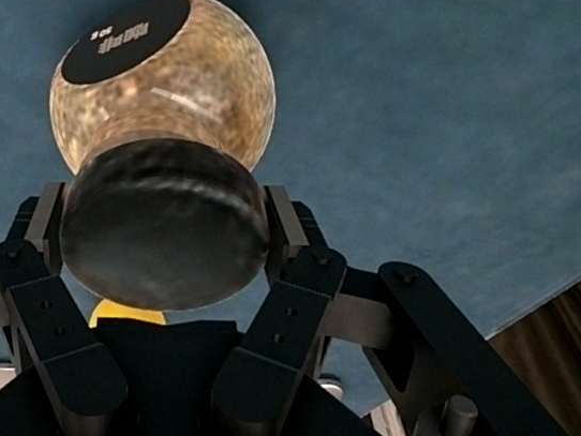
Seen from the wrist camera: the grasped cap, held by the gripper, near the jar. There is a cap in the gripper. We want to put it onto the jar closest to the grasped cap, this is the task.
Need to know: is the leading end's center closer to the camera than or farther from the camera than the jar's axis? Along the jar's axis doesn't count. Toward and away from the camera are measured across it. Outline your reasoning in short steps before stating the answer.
Leading end at x=162, y=214, jar at x=152, y=190
Gap along the axis ≈ 15.6 mm
Pushed straight on, it lands at x=165, y=182
Its miss has a component of 9.3 px closer to the camera
Scale that way ≈ 2.1 px/mm
Offset = 9.3 / 2.1 = 4.4 mm
Answer: closer
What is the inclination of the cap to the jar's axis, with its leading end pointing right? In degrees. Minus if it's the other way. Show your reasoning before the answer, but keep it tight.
Leading end at x=162, y=214
10 mm back along its center line: x=163, y=237
If it were straight, that would be at x=161, y=236
The difference has a component of 1.8 px right
At about 3.2 px/mm, that's 1.8 / 3.2 = 0.6 mm
Its tail end leans asin(0.6 / 10) = 3° that way, so its leading end points left
Answer: -3
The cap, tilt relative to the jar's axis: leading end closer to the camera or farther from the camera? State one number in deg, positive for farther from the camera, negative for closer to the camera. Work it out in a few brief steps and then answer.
Leading end at x=162, y=214
10 mm back along its center line: x=163, y=237
If it were straight, that would be at x=161, y=236
The difference has a component of 0.4 px farther from the camera
At about 2.17 px/mm, that's 0.4 / 2.17 = 0.2 mm
Its tail end leans asin(0.2 / 10) = 1° that way, so its leading end points closer to the camera
Answer: -1
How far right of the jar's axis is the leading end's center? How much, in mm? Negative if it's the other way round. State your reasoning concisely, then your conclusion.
Leading end at x=162, y=214, jar at x=152, y=190
Gap along the axis ≈ 15.6 mm
Pushed straight on, it lands at x=165, y=182
Its miss has a component of 12.1 px right
Scale that way ≈ 2.86 px/mm
Offset = 12.1 / 2.86 = 4.2 mm
Answer: 4.2
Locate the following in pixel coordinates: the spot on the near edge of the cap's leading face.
x=170, y=137
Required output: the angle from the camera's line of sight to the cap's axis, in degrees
46°
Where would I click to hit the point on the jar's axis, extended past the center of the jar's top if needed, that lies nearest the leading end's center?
x=149, y=222
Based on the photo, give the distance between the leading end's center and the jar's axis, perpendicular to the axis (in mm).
6.1 mm
